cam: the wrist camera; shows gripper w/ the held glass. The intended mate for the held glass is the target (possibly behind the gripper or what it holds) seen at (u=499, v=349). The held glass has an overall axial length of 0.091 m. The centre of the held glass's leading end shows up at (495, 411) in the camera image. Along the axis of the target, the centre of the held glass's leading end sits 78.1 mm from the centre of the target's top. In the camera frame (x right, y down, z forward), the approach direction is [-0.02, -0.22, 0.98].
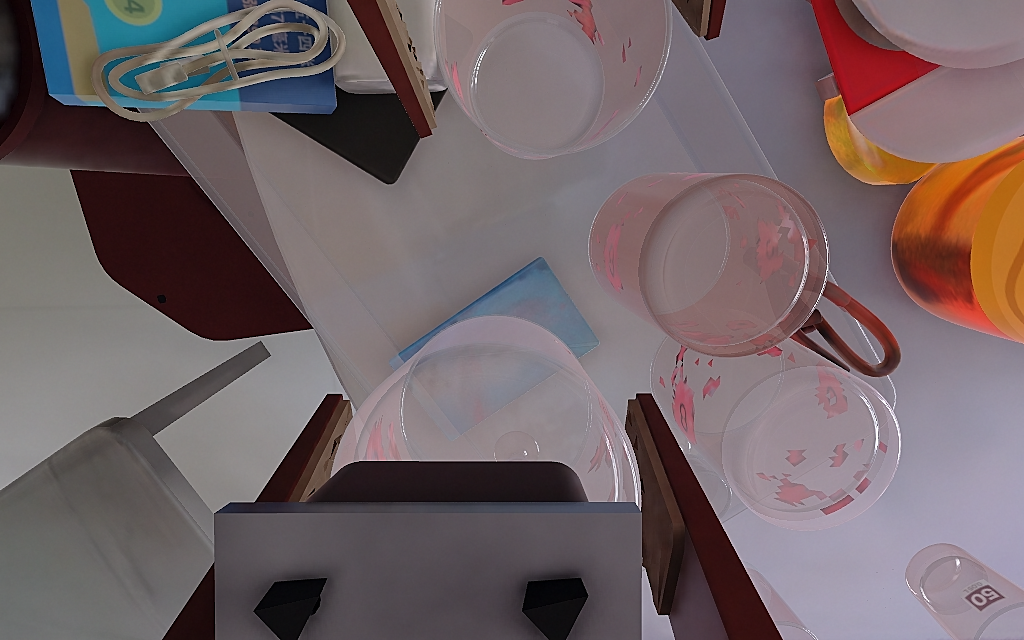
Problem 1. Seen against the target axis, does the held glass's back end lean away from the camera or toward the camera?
Toward

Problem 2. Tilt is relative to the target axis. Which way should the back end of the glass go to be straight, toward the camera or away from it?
Away from the camera, by 11°.

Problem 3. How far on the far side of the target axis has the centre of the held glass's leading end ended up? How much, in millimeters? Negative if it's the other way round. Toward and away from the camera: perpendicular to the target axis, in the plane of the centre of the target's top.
0.4
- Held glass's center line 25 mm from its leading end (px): (494, 426)
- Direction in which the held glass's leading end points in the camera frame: [-0.01, -0.02, 1.00]
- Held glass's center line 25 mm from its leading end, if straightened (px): (494, 442)
